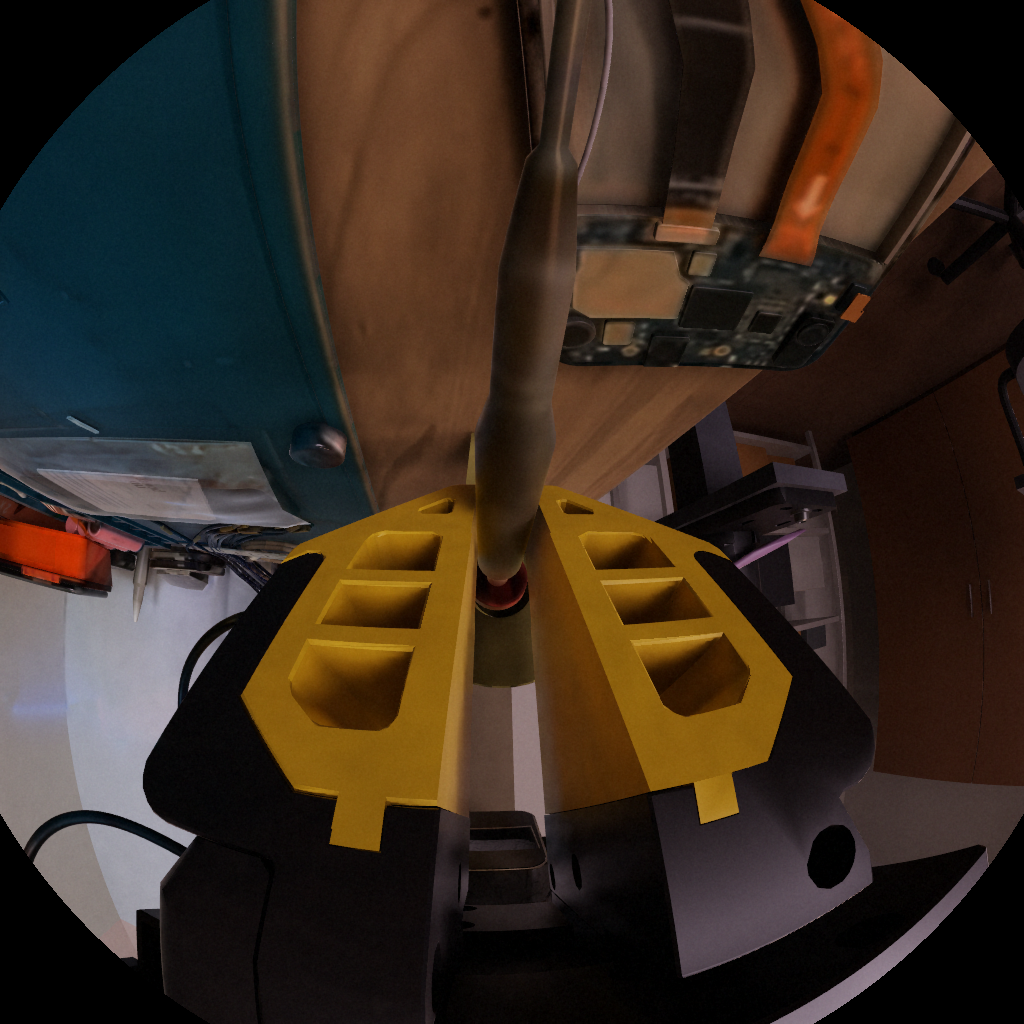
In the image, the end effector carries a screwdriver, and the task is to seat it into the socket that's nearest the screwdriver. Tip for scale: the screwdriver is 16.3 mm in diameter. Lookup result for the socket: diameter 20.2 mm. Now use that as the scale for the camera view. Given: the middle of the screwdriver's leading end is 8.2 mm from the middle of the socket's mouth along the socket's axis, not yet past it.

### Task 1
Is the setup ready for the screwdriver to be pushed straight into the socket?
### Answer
No. Tilt the screwdriver's tail end 5.4 deg left and 9.8 deg down in the image, pivoting on its leading end. Then slide it straight in.

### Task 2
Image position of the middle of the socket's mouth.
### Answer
(499, 584)

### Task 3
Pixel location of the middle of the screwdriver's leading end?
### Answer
(496, 582)

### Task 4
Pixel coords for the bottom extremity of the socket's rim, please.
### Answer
(499, 617)

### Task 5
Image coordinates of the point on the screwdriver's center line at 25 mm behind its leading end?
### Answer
(500, 553)

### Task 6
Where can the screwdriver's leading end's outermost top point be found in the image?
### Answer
(496, 555)

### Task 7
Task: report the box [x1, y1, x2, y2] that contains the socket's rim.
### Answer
[466, 551, 533, 617]

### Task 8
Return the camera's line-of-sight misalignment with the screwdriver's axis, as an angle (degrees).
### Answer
15.4 deg

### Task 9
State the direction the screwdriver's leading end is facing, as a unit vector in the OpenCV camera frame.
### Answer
[-0.07, 0.43, 0.90]

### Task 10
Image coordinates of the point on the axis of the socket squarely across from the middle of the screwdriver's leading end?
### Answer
(498, 581)
